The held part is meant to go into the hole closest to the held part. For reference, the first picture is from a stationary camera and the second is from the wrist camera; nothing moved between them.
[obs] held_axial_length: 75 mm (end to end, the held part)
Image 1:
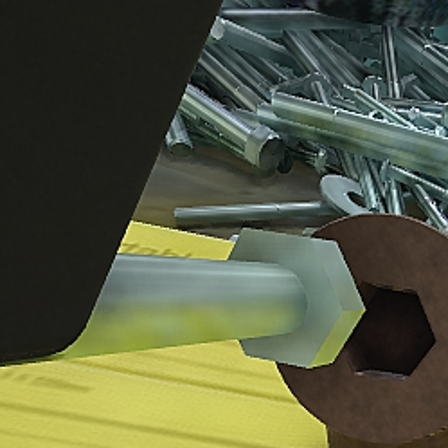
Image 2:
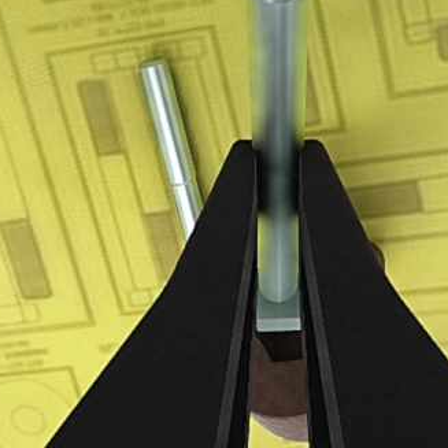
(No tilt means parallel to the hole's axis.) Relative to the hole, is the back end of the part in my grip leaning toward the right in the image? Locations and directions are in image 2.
Yes
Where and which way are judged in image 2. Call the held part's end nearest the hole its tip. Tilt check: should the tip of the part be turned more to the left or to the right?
right
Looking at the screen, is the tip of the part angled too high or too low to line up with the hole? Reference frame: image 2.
Too low
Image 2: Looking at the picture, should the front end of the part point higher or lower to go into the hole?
higher
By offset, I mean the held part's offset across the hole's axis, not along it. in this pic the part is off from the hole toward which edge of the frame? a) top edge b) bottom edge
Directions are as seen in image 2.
b
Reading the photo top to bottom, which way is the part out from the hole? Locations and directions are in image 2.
Toward the bottom
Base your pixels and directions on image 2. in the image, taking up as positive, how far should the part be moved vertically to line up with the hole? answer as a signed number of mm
+2.8 mm
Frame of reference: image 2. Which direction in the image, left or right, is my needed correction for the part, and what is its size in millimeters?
Left, 3.7 mm
